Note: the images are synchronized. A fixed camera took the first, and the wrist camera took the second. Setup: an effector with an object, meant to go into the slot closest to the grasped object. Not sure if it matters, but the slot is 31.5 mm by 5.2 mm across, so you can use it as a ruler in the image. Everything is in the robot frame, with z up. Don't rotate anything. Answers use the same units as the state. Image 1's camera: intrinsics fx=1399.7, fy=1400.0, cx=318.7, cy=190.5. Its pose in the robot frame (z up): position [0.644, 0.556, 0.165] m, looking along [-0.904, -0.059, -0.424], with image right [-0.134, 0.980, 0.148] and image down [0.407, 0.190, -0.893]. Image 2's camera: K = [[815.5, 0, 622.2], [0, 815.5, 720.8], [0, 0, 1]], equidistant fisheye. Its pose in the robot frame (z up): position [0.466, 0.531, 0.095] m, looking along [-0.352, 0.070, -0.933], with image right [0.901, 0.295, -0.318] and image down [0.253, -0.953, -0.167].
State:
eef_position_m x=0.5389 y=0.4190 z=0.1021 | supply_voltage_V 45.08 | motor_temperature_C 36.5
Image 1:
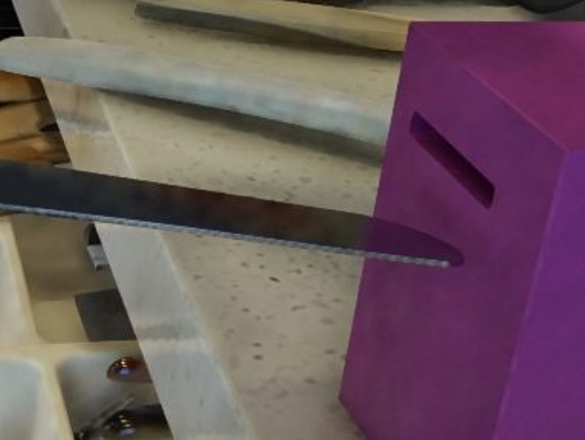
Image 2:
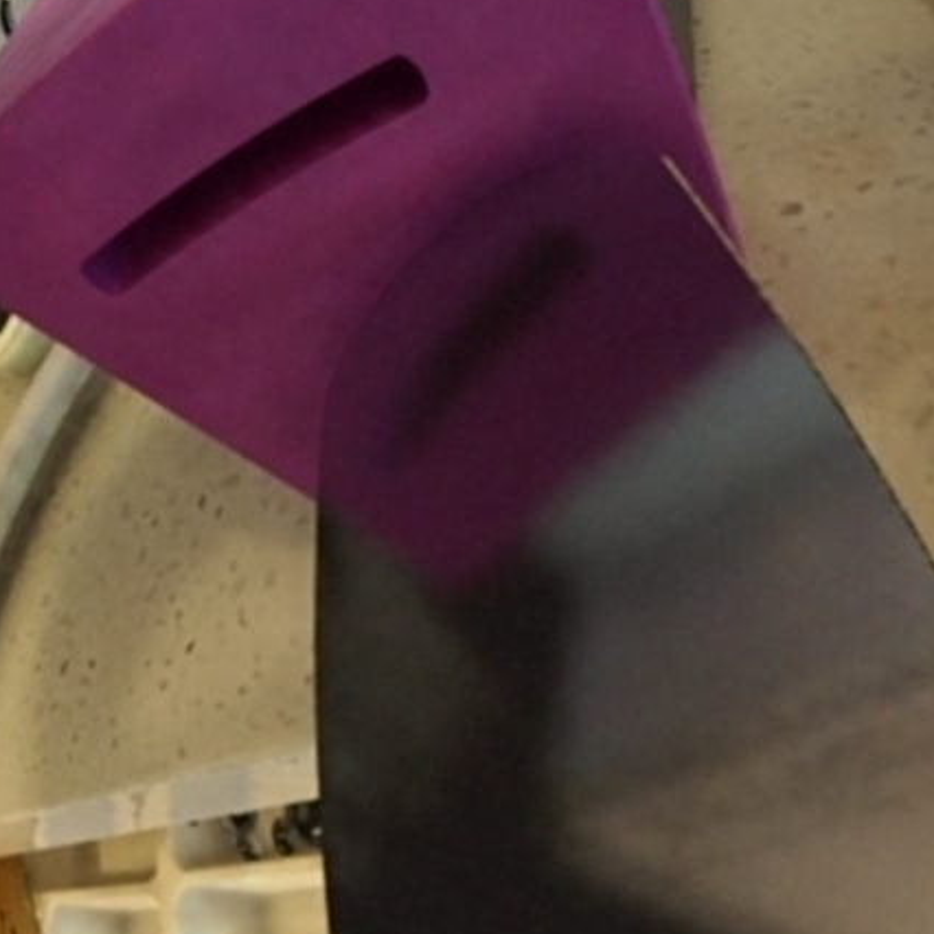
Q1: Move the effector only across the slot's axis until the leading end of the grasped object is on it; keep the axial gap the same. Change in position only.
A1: x=-0.0120 y=-0.0071 z=0.0094
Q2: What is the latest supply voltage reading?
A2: 45.08 V
